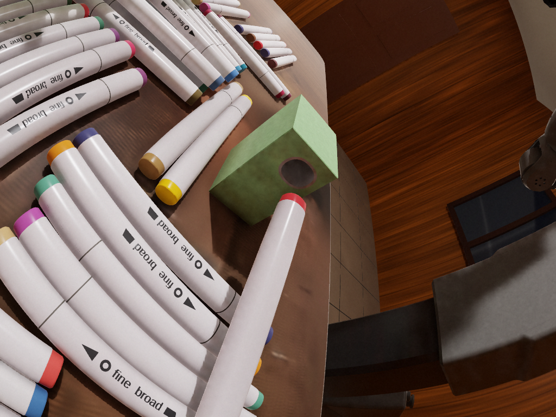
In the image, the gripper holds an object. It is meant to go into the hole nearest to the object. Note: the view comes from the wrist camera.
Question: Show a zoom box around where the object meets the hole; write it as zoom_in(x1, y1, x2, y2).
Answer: zoom_in(190, 130, 370, 310)
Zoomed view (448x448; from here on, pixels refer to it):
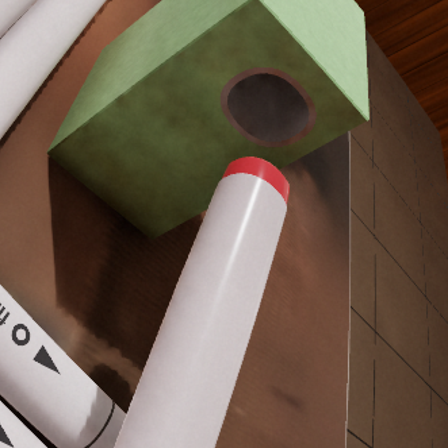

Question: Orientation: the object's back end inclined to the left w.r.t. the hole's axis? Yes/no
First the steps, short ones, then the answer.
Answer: Leading end at (259, 177)
50 mm back along its center line: (184, 393)
If it were straight, that would be at (224, 382)
The difference has a component of 38.4 px to the left
At about 5.94 px/mm, that's 38.4 / 5.94 = 6.5 mm
Its back end leans asin(6.5 / 50) = 7° that way, so its leading end points to the right
Answer: yes

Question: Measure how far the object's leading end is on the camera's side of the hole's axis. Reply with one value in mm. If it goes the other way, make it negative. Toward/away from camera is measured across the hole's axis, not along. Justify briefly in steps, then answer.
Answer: Leading end at (259, 177), hole at (268, 108)
Gap along the axis ≈ 18.4 mm
Pushed straight in, it lands at (267, 125)
Its miss has a component of 16.3 px further from the camera
Scale that way ≈ 3.44 px/mm
Offset = 16.3 / 3.44 = 4.7 mm
Answer: -4.7

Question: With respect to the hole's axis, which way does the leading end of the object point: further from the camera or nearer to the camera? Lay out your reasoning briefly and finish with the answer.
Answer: If it were straight, the object would be seen about 42° from end-on
It's seen about 52° from end-on
Its back end leans 52 - 42 = 10° further from the camera, so its leading end points nearer to the camera
Answer: nearer
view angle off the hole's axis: 36 degrees
